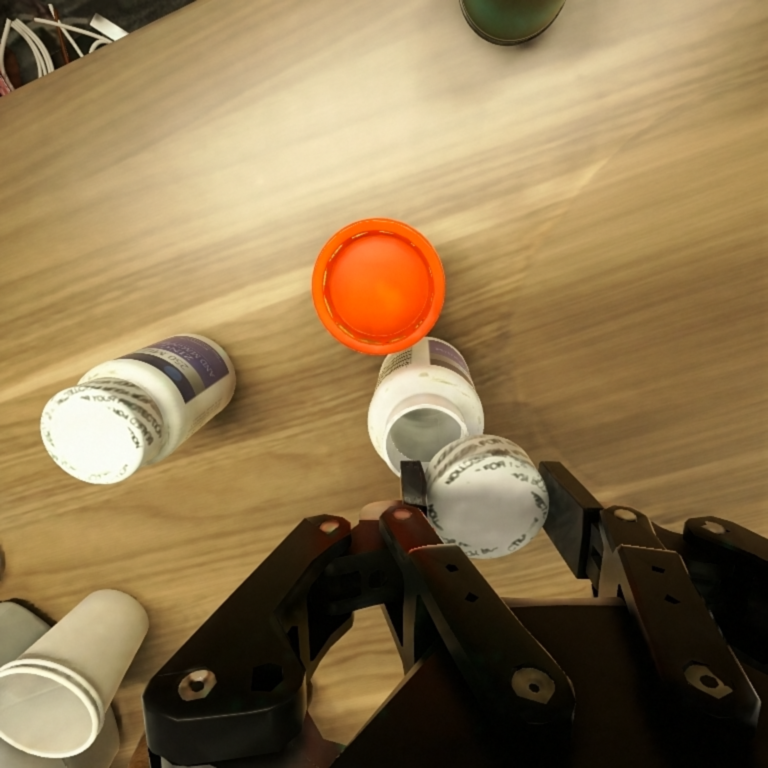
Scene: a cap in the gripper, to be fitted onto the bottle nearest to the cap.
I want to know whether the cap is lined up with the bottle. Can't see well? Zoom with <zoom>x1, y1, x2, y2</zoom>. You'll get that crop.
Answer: <zoom>310, 300, 620, 610</zoom>
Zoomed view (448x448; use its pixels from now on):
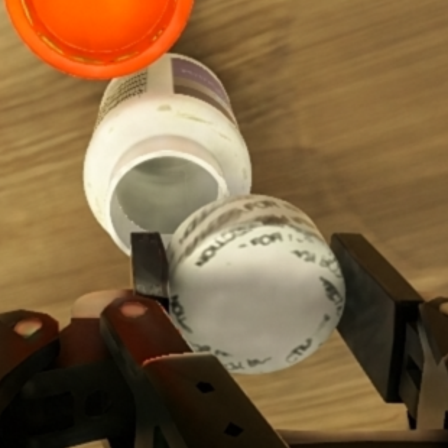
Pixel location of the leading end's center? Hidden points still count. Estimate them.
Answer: (243, 262)
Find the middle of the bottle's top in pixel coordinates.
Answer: (167, 211)
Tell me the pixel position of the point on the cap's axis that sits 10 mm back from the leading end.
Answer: (251, 286)
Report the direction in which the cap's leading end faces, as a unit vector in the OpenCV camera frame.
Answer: [0.00, -0.35, 0.94]
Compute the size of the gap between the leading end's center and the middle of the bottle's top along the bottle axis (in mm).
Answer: 2.8
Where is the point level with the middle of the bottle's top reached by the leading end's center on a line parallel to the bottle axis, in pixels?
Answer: (241, 257)
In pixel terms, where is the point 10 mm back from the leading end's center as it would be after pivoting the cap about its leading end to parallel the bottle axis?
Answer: (248, 284)
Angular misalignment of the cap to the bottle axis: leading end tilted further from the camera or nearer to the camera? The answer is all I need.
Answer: nearer
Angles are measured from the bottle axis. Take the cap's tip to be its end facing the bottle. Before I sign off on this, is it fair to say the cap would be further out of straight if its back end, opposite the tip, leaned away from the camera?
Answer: Yes
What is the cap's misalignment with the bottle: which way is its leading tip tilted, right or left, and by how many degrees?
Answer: Left, 3 degrees
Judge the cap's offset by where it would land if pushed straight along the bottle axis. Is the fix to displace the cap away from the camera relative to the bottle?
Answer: No
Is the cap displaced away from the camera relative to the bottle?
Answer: Yes
